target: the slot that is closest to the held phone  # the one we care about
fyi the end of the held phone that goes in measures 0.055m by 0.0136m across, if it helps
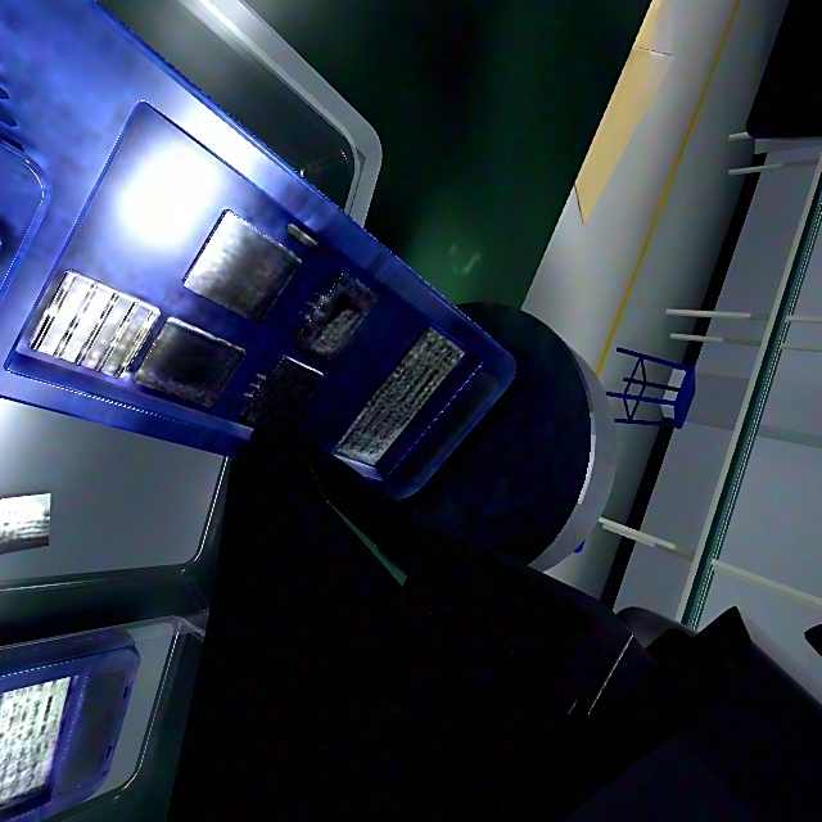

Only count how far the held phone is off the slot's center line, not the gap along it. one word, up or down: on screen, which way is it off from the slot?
up

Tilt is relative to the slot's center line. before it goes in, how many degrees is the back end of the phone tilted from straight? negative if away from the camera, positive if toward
-5°

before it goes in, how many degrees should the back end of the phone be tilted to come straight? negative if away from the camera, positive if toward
+5°

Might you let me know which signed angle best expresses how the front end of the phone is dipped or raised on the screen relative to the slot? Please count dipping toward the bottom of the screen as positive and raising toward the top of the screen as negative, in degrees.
+6°

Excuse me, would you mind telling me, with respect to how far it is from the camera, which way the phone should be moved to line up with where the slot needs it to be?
Farther from the camera

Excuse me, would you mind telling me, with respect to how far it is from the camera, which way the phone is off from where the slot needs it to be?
Too near the camera
